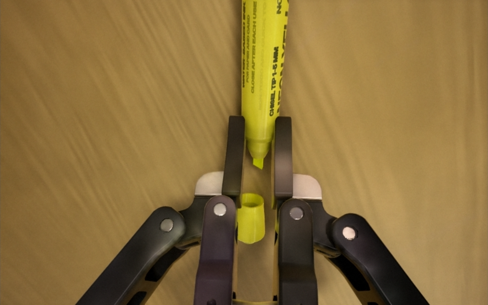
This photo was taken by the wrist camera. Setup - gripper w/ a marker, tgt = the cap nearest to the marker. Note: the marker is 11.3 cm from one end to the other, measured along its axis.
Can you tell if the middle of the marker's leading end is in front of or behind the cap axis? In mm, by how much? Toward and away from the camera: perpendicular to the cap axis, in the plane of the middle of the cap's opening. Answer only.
In front, 3 mm
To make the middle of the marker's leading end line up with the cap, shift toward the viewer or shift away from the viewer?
Away
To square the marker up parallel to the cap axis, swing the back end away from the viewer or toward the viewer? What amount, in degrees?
Away, 10°
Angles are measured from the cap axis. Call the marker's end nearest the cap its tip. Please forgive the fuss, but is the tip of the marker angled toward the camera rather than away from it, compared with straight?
No
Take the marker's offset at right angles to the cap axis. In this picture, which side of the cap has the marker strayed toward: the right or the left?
It has strayed toward the right.
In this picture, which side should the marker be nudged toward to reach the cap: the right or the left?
It should be nudged toward the left.
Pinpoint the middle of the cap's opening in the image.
(250, 200)
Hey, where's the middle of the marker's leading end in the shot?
(259, 167)
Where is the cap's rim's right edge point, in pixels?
(262, 200)
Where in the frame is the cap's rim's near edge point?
(249, 207)
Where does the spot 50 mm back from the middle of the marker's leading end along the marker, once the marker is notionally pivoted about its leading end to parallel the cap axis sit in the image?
(265, 67)
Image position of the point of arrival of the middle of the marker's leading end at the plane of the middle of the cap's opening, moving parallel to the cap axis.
(257, 203)
